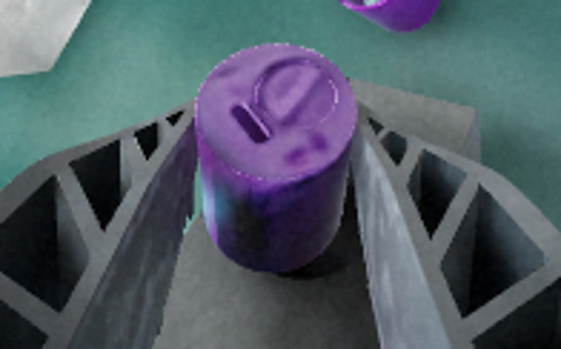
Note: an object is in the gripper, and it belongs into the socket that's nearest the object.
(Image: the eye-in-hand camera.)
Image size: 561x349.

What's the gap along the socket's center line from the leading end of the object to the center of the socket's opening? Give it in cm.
0.39 cm
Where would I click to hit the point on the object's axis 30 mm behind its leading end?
(276, 104)
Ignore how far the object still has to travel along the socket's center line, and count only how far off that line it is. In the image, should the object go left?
No
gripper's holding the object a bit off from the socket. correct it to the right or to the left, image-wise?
to the right
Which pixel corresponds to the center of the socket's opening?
(309, 207)
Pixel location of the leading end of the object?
(274, 199)
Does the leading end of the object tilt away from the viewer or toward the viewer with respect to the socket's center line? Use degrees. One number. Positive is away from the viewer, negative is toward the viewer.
+12
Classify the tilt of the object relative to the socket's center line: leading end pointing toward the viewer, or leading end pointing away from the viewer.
away
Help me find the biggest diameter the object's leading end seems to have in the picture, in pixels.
140 px
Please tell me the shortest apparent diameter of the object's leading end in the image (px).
134 px
